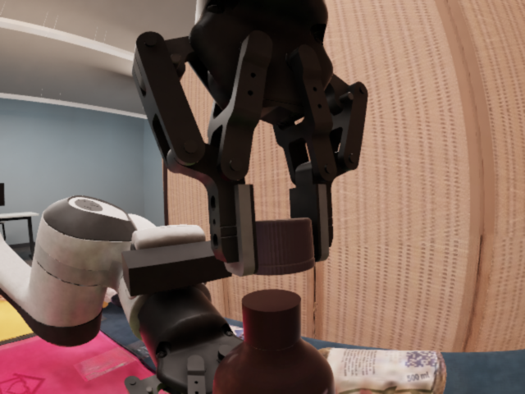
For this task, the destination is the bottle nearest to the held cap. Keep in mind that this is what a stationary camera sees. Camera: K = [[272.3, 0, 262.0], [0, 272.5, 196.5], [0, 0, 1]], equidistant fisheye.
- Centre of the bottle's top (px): (271, 299)
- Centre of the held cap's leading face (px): (279, 268)
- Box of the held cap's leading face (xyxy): [244, 262, 315, 276]
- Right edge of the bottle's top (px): (301, 298)
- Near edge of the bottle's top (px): (271, 311)
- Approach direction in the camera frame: [0.03, 1.00, 0.03]
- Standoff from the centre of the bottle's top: 14 mm
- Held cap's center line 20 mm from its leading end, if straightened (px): (278, 226)
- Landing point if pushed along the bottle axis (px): (280, 296)

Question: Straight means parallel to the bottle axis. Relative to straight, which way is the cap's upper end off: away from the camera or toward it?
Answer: Its upper end is off away from the camera.

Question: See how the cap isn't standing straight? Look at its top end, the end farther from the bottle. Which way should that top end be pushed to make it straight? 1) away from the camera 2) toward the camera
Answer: 2

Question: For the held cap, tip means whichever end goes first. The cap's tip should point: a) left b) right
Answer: a

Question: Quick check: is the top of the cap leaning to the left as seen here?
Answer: Yes.
